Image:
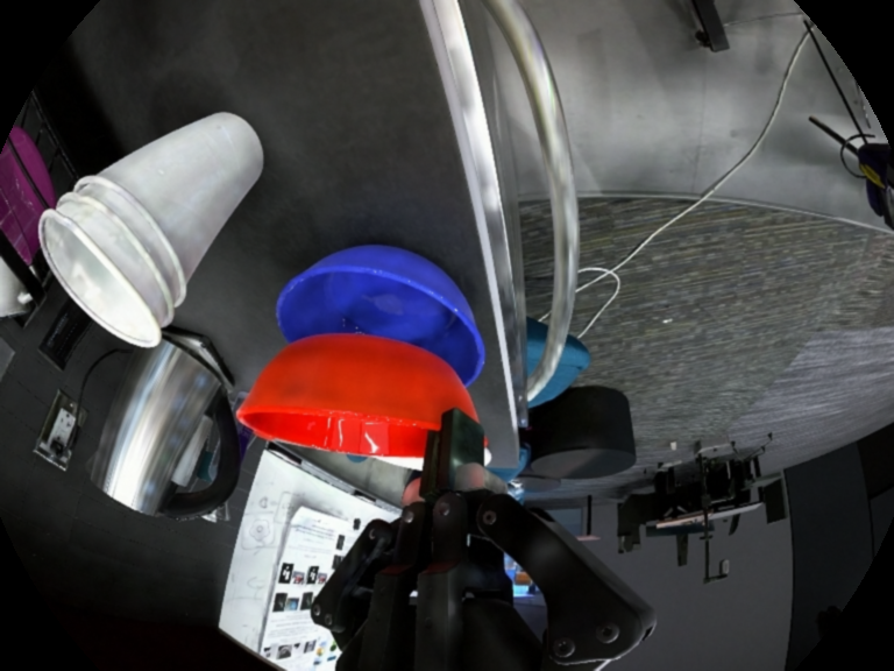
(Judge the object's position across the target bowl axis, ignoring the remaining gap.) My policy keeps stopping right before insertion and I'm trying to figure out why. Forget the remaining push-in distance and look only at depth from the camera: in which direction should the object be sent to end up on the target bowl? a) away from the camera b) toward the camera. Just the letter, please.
a
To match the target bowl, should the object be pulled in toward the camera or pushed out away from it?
Pushed out
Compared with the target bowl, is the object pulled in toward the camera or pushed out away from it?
Pulled in
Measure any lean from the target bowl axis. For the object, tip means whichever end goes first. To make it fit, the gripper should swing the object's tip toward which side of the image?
Right
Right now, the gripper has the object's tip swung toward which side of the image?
Left
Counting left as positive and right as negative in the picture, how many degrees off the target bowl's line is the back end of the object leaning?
-9.7°
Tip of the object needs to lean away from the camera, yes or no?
Yes
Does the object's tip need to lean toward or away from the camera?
It needs to lean away from the camera.
